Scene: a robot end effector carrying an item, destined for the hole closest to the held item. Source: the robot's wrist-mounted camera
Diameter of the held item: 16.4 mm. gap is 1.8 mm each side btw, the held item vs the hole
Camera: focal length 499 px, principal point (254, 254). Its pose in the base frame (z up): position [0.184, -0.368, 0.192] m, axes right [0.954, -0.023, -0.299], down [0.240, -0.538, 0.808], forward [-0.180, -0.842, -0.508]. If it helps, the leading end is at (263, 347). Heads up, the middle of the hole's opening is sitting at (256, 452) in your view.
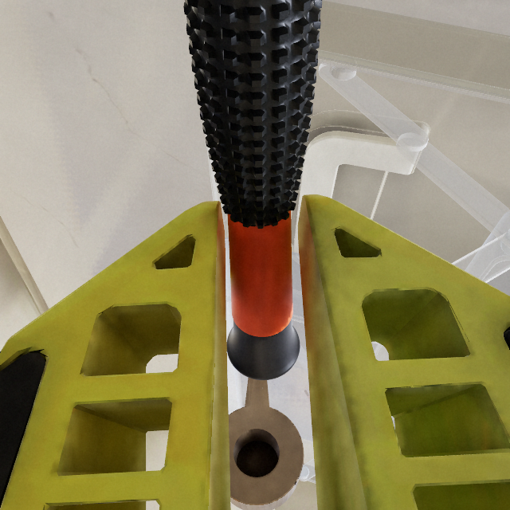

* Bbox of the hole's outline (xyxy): [233, 428, 279, 477]
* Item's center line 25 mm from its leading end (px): (261, 287)
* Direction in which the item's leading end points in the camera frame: [0.03, 0.60, 0.80]
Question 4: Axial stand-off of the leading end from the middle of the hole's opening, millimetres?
Can't tell exactly from nearly end-on: roughly 106 to 130 mm. A side view would settle it.
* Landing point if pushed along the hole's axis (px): (265, 456)
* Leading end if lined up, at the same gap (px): (245, 340)
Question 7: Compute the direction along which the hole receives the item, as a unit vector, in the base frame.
[0.00, -1.00, 0.00]
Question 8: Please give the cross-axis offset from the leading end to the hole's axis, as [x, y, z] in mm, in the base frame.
[-4.5, 0.0, -0.5]
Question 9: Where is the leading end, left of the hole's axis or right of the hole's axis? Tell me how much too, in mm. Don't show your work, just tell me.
4 mm right
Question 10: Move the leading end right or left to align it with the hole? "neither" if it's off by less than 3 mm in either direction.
Left
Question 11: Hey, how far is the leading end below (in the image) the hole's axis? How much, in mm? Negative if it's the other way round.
2
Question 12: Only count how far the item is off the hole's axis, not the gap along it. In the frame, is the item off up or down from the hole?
down
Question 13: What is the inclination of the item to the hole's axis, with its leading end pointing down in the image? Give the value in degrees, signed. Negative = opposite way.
4
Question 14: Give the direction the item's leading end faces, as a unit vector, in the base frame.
[0.03, -1.00, 0.07]
